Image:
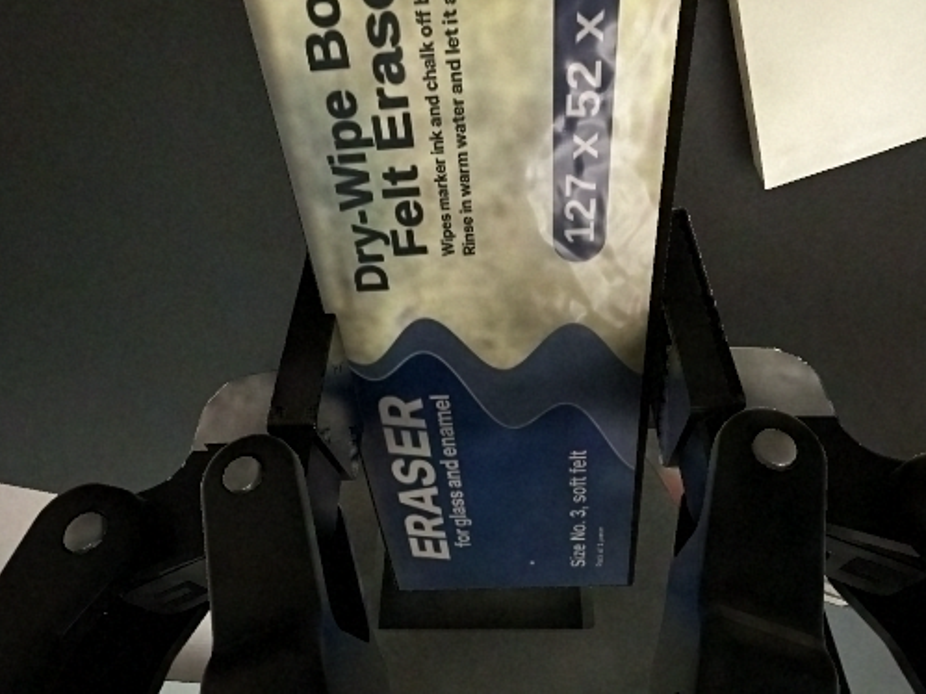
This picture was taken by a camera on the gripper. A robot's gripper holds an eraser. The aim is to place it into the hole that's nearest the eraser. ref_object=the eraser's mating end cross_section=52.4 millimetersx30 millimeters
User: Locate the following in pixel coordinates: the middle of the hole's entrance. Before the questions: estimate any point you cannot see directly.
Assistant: (482, 556)
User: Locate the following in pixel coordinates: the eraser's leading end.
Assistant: (512, 532)
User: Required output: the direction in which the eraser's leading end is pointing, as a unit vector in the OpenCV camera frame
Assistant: [0.08, 0.83, 0.56]
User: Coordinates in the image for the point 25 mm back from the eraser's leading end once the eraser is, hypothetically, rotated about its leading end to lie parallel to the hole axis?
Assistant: (520, 498)
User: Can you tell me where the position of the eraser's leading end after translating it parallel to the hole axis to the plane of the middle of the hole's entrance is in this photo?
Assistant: (507, 556)
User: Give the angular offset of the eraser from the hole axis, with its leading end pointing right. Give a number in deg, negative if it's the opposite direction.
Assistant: 5
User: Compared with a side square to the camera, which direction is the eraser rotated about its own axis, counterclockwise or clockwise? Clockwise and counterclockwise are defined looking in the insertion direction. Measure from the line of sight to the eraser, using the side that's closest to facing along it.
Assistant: Clockwise
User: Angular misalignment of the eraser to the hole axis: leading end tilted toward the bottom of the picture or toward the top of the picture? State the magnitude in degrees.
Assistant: 22° down
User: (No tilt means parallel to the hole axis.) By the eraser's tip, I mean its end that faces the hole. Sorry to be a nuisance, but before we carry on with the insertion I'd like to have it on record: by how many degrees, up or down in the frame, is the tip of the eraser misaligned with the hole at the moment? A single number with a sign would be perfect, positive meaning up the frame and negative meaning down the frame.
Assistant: -22°
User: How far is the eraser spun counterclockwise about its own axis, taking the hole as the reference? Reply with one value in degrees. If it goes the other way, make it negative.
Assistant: -1
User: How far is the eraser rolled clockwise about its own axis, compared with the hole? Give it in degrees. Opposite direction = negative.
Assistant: 1
